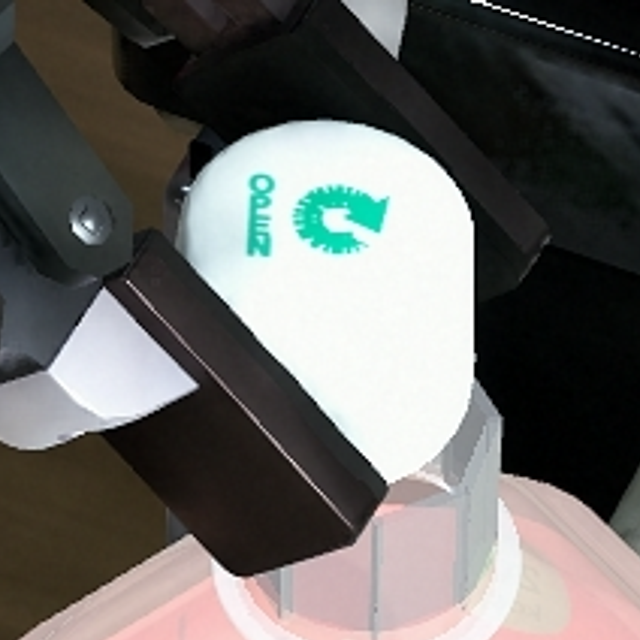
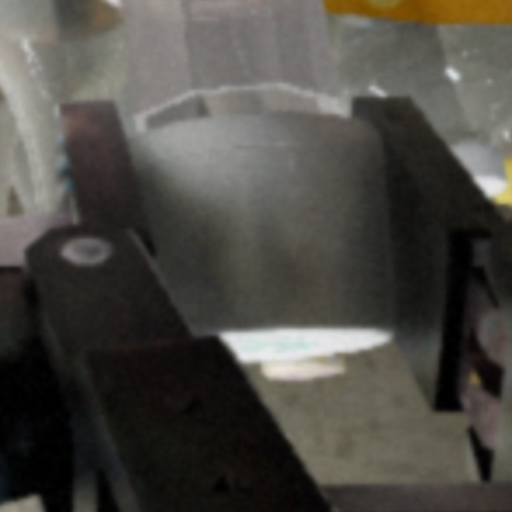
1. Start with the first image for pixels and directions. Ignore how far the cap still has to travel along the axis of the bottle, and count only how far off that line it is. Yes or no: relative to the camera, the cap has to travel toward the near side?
Yes
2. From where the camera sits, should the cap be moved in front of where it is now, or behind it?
in front
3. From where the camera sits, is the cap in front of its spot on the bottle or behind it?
behind
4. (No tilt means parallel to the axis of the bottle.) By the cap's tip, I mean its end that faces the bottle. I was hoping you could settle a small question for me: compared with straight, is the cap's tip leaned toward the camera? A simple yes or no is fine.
No
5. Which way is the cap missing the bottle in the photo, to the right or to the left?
It's missing it to the left.
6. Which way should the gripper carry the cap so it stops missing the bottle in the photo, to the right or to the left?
It should carry it to the right.
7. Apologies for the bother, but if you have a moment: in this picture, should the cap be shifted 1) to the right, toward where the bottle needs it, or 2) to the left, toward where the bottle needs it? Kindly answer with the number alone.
1
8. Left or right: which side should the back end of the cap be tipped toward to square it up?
Left
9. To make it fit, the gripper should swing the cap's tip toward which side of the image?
Right
